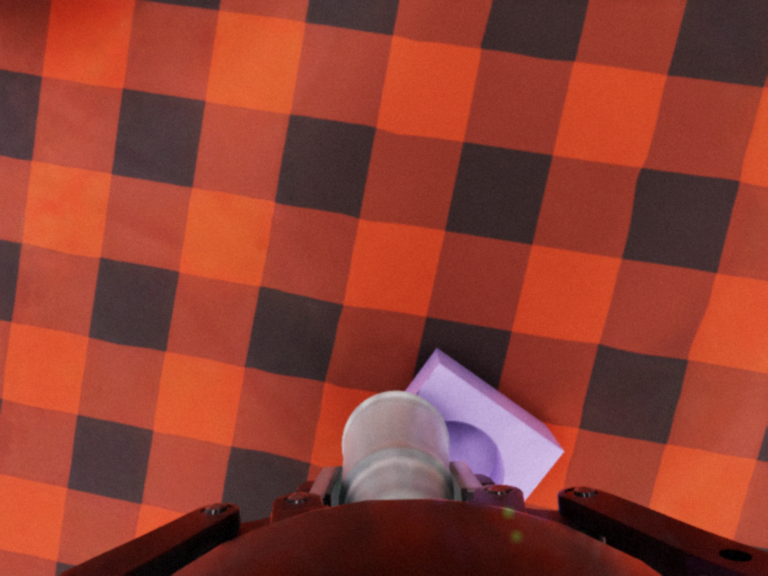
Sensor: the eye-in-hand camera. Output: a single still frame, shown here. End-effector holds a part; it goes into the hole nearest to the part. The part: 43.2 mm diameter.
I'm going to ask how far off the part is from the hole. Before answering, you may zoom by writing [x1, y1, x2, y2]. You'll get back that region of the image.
[190, 256, 510, 576]
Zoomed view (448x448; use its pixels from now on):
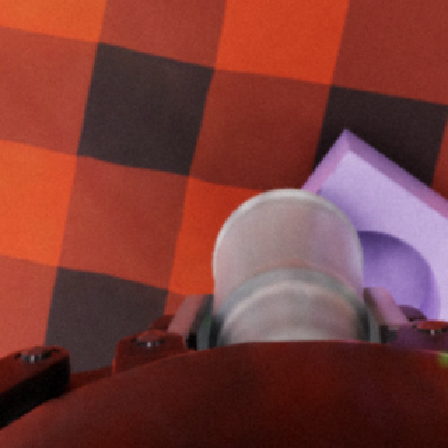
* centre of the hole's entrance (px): [365, 302]
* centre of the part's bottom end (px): [287, 260]
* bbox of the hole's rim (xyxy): [292, 231, 440, 372]
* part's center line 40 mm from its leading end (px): [290, 331]
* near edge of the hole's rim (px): [365, 230]
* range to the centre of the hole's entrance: 21.8 cm
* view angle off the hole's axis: 26 degrees
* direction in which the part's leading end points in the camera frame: [0.00, -0.09, 1.00]
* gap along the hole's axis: 6 mm
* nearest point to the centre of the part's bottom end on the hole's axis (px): [367, 312]
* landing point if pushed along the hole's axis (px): [288, 251]
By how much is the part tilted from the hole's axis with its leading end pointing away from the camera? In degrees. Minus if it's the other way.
0
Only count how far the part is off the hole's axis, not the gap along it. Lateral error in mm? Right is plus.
-23 mm
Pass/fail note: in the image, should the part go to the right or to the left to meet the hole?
To the right
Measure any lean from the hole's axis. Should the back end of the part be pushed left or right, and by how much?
Left, 4°
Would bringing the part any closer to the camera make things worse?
Yes
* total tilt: 4 degrees
